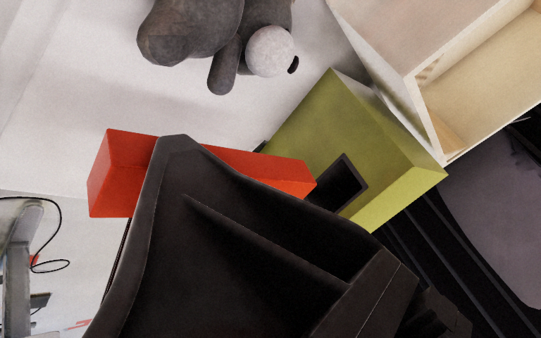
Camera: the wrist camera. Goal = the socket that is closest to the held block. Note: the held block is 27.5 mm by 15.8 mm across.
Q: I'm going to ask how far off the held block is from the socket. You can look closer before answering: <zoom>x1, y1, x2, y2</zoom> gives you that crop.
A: <zoom>100, 0, 420, 320</zoom>
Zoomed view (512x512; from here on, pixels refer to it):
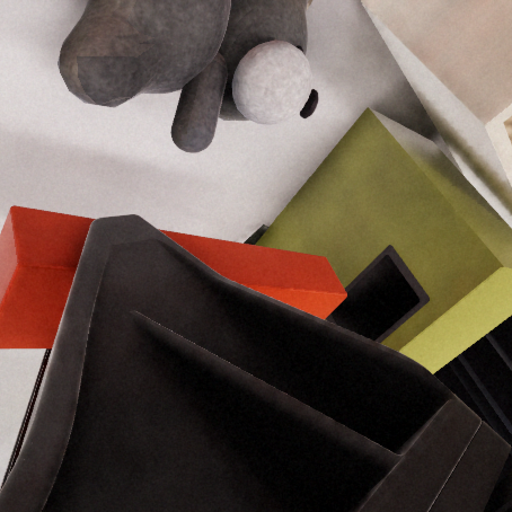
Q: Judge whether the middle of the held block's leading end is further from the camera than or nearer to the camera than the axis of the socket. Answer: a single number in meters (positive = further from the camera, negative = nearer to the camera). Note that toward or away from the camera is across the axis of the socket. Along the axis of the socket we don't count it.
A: 0.0016
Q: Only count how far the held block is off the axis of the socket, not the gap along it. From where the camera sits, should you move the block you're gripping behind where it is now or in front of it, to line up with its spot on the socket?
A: In front
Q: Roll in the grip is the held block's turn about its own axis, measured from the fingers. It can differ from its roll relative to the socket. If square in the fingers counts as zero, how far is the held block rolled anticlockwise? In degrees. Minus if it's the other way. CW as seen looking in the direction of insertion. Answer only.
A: -7.2
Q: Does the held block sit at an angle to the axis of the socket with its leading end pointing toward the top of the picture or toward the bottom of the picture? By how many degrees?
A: down, 0.3 degrees
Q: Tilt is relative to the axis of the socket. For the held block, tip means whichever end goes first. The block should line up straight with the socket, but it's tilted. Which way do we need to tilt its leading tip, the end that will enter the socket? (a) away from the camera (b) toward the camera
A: a
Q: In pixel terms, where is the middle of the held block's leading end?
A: [311, 303]
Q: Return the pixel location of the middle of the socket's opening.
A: [371, 306]
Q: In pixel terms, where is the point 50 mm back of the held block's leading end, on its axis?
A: [172, 292]
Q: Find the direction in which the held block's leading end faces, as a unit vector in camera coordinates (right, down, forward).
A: [0.75, 0.09, 0.65]
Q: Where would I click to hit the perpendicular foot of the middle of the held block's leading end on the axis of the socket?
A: [314, 301]
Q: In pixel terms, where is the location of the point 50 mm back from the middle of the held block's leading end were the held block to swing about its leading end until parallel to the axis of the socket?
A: [178, 293]
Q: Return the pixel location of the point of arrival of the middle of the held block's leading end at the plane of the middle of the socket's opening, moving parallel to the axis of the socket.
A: [367, 307]
